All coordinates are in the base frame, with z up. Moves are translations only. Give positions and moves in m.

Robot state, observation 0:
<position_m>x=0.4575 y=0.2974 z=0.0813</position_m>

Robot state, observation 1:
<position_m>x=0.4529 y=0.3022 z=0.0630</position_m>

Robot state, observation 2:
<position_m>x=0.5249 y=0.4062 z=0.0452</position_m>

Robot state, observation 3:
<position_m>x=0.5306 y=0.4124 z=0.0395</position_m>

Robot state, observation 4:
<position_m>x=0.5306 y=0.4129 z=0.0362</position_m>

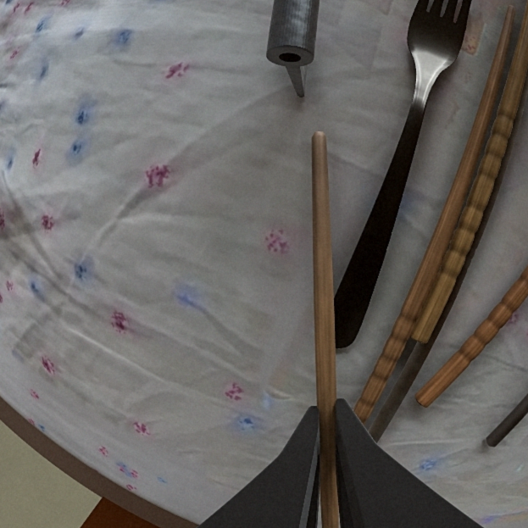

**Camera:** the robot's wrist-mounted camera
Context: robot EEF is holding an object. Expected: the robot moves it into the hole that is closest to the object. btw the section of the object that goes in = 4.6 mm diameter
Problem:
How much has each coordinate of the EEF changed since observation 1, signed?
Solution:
x=0.0777 y=0.1107 z=-0.0268
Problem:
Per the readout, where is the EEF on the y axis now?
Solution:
0.4129 m
